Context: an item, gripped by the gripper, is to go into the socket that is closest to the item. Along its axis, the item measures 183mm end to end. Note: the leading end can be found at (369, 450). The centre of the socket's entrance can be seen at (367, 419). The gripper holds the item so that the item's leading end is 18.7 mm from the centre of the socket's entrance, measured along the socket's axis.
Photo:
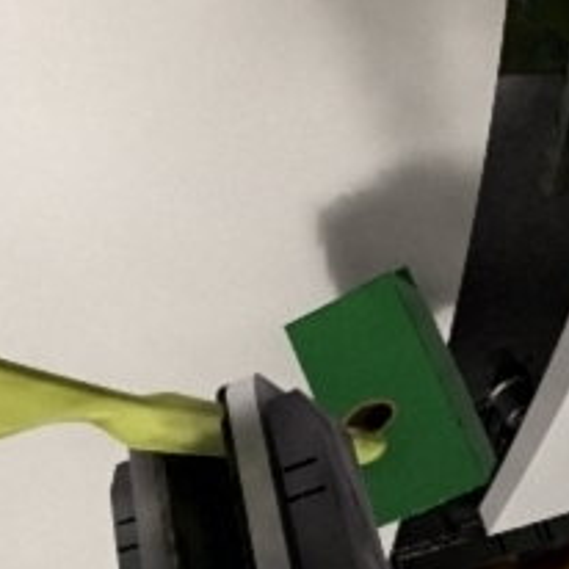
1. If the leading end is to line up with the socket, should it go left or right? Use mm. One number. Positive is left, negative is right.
5.1
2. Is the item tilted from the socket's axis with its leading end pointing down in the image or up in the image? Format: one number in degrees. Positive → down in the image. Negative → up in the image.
9
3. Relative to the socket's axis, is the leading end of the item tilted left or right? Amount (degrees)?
3° right
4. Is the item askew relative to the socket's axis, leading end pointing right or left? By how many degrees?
3° right
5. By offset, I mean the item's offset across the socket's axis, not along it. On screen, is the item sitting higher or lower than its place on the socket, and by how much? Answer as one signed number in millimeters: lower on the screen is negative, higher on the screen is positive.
-7.0 mm
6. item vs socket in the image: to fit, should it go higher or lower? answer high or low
high
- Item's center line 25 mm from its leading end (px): (338, 446)
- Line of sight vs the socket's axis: 15°
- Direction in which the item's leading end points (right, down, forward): [0.47, 0.35, 0.81]
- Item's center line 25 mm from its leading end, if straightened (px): (344, 462)
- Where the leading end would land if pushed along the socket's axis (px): (384, 442)
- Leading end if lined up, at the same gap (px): (351, 424)
